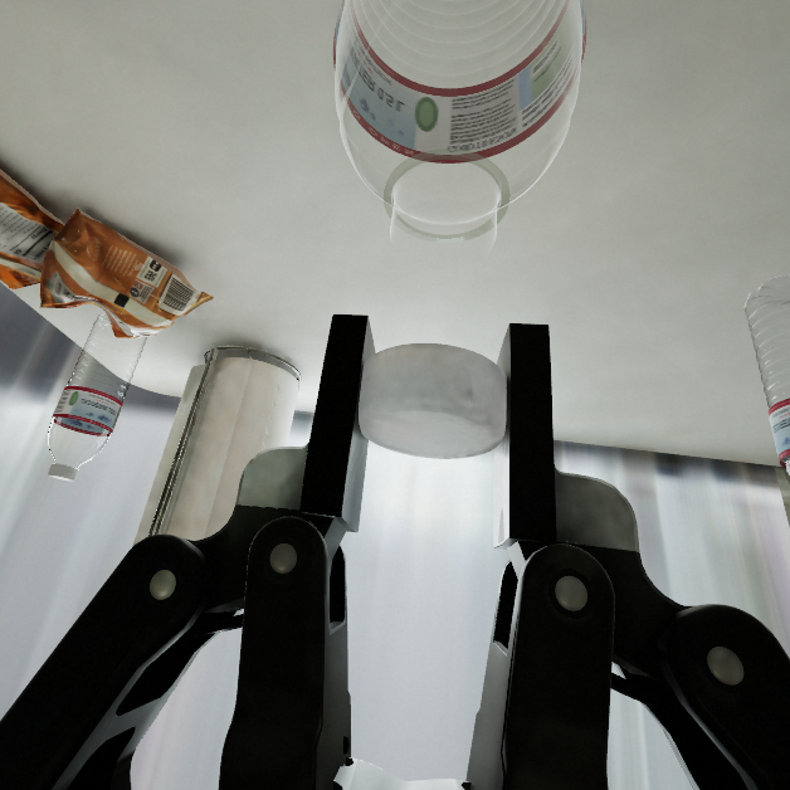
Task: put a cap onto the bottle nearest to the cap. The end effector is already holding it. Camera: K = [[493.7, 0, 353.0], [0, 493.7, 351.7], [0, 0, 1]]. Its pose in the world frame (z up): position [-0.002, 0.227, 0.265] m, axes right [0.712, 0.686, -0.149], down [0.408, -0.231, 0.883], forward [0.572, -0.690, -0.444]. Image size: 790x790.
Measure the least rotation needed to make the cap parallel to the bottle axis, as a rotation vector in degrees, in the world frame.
[3, 2, 0]
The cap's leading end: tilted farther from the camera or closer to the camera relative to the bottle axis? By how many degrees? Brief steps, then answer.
If it were straight, the cap would be seen about 66° from end-on
It's seen about 62° from end-on
Its back end leans 66 - 62 = 4° closer to the camera, so its leading end points farther from the camera
So: 4° farther
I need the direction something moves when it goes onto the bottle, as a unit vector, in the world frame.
[0.00, 0.00, -1.00]
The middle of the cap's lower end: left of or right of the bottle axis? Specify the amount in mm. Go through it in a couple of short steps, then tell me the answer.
Leading end at (432, 380), bottle at (441, 237)
Gap along the axis ≈ 31.0 mm
Pushed straight on, it lands at (443, 254)
Its miss has a component of 2.9 px right
Scale that way ≈ 4.64 px/mm
Offset = 2.9 / 4.64 = 0.6 mm
So: 0.6 mm right
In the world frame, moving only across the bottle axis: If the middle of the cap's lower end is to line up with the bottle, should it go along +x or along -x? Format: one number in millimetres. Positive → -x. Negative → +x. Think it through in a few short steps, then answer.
Move right ≈ -0.6 mm, along [0.64, 0.76, 0.00]
Move farther from the camera ≈ -5.7 mm, along [0.76, -0.64, 0.00]
x: -0.6 × 0.64 + -5.7 × 0.76 = -4.7 mm
So: 4.7
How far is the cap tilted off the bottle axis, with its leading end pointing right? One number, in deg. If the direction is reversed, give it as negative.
-1
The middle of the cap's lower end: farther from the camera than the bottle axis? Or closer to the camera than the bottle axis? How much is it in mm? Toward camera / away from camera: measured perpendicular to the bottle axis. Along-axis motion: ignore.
5.7 mm farther
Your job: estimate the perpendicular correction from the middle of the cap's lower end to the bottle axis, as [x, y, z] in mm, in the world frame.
[-4.7, 3.2, 0.0]
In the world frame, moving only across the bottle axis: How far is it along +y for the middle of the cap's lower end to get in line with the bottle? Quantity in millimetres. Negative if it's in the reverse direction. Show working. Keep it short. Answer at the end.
Move right ≈ -0.6 mm, along [0.64, 0.76, 0.00]
Move farther from the camera ≈ -5.7 mm, along [0.76, -0.64, 0.00]
y: -0.6 × 0.76 + -5.7 × -0.64 = 3.2 mm
So: 3.2
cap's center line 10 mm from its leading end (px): (428, 427)
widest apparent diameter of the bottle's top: 107 px
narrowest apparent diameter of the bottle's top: 70 px
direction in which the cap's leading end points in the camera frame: [0.15, -0.86, 0.50]
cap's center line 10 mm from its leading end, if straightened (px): (427, 429)
